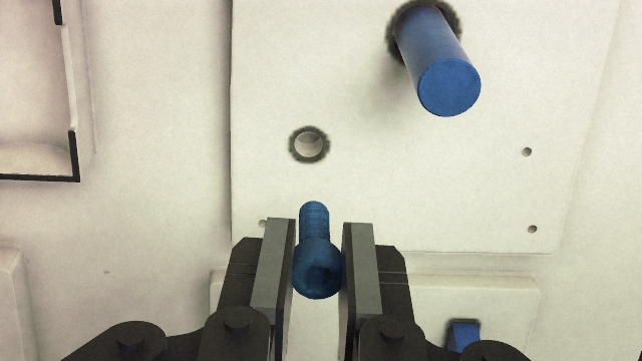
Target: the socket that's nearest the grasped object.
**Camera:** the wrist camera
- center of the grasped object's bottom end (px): x=314, y=213
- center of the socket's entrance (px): x=308, y=145
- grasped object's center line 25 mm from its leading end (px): x=317, y=271
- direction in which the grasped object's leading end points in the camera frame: [-0.04, -0.50, 0.86]
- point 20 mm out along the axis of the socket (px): x=310, y=177
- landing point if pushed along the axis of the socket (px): x=308, y=136
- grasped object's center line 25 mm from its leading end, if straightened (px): x=318, y=271
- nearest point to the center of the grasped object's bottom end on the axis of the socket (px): x=313, y=223
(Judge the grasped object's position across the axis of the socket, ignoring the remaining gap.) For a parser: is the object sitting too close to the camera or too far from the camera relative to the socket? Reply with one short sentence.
It is too close to the camera.
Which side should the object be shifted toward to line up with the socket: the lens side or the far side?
the far side
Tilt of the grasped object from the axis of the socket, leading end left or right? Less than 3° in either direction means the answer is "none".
none
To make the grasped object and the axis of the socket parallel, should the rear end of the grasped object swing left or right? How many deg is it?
right, 1°
